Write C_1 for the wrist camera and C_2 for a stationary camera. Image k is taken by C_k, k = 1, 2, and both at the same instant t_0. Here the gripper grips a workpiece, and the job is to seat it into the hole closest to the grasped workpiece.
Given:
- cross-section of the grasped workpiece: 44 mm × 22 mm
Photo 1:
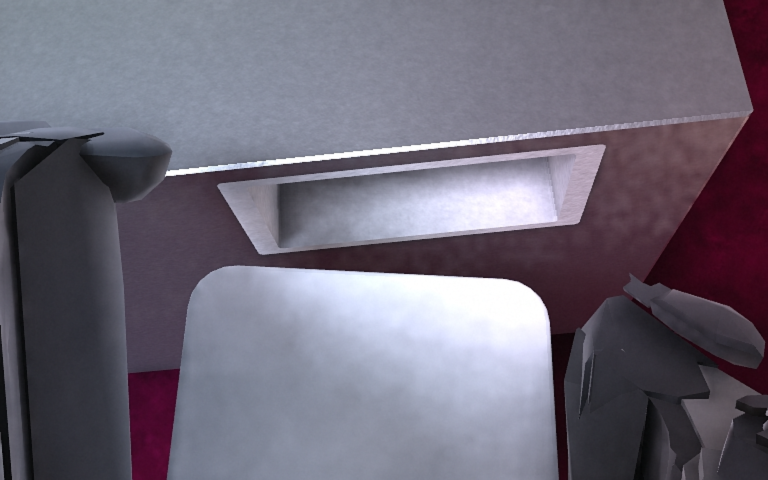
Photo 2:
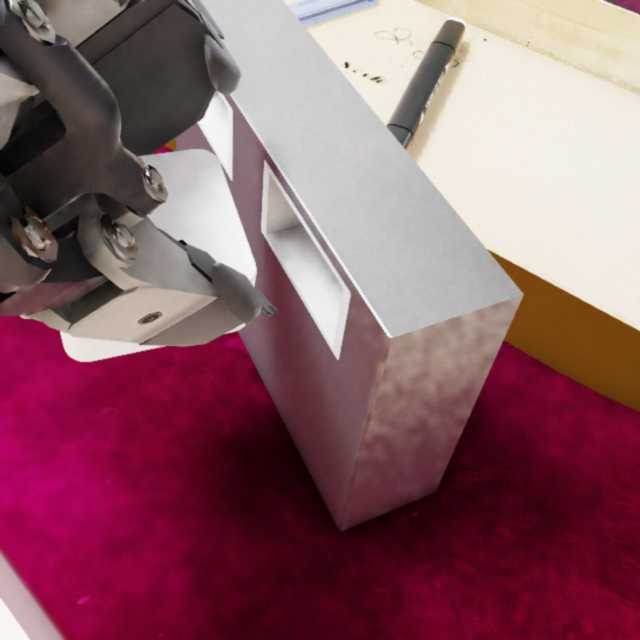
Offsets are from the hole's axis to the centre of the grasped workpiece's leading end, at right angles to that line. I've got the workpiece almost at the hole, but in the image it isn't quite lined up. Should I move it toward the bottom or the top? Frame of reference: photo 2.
bottom
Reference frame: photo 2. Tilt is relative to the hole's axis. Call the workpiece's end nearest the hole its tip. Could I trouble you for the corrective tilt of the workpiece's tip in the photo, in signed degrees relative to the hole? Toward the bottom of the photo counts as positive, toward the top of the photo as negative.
-5°
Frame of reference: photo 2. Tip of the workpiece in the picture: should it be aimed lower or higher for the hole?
higher
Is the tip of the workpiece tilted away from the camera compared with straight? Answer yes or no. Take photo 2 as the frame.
no
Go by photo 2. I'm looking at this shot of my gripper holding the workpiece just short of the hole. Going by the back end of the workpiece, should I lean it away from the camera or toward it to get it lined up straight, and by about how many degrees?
Toward the camera, 3°
